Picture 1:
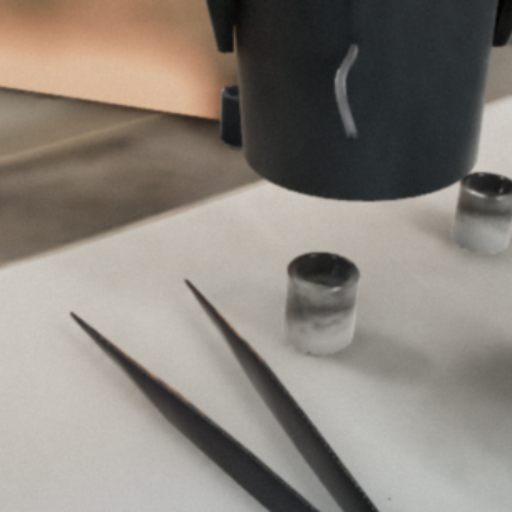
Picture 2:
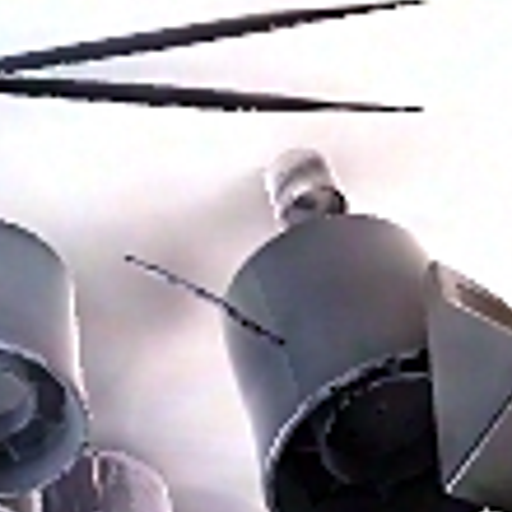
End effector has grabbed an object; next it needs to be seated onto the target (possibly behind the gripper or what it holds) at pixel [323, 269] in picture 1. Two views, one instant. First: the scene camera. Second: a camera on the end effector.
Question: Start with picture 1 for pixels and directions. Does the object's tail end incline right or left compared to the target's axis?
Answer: Left
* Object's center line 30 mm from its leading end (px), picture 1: [364, 14]
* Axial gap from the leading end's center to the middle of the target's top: 32 mm
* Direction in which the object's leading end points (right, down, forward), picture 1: [-0.01, 0.85, 0.53]

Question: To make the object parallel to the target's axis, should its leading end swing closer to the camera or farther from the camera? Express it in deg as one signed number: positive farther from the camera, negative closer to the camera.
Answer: -1
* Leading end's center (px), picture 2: [331, 310]

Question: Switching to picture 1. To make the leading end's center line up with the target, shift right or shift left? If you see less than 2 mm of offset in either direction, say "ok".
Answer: Left
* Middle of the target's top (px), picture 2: [314, 214]
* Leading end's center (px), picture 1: [360, 148]
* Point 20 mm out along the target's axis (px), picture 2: [333, 262]
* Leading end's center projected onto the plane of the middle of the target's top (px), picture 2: [301, 229]
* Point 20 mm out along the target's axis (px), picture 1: [331, 195]
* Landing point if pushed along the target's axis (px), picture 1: [346, 271]
